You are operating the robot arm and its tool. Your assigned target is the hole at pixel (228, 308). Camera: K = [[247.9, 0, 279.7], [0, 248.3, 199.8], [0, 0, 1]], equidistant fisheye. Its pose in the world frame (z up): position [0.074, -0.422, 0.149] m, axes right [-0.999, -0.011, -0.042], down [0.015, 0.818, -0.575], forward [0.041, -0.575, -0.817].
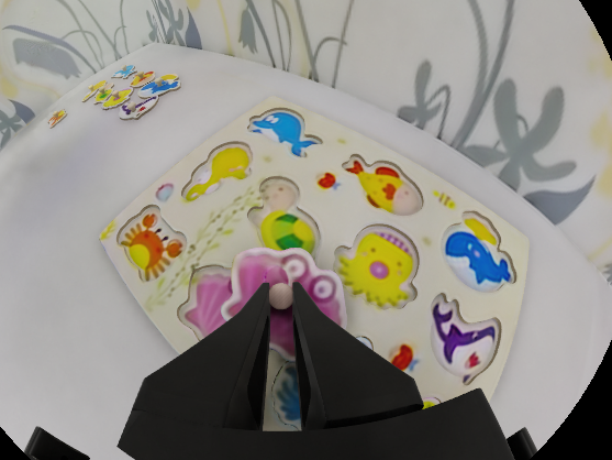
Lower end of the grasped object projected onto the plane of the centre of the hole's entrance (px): (286, 307)
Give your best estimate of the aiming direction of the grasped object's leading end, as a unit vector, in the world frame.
[0.05, -0.34, -0.94]
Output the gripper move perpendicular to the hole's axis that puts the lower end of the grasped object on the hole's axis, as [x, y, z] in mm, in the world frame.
[33.2, 1.2, 0.0]
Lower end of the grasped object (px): (285, 300)
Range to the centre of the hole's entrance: 14.9 cm
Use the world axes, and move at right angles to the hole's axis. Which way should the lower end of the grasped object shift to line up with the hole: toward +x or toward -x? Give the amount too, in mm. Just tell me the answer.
+x, 33.2 mm
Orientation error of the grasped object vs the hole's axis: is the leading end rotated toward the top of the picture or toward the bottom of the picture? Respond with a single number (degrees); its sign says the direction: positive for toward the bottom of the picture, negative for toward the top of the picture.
-20
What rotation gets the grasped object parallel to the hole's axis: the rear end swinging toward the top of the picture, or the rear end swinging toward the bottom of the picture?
Up
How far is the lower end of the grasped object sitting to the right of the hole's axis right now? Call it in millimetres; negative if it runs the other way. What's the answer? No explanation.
33.2
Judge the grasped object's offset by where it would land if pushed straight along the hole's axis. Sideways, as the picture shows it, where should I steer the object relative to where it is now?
Further left
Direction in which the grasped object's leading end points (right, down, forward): [-0.01, 0.26, 0.96]
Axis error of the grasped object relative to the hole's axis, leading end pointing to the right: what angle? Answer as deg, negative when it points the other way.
-3
